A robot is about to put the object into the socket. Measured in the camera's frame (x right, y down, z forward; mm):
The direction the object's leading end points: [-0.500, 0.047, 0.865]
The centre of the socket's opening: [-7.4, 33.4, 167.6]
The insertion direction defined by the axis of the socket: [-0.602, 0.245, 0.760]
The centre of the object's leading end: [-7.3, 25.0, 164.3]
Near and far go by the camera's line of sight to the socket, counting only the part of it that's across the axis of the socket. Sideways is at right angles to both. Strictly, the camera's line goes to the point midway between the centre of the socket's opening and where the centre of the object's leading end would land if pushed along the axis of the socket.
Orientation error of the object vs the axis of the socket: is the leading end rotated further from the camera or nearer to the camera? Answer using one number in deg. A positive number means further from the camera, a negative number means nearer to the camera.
9
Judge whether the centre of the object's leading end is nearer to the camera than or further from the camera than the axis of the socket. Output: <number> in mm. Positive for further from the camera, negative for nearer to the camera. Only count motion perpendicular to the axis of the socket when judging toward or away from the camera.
-1.6
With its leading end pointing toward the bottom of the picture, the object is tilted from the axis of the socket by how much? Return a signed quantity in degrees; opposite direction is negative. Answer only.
-11
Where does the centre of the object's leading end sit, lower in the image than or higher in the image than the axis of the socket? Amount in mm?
7.6 mm higher
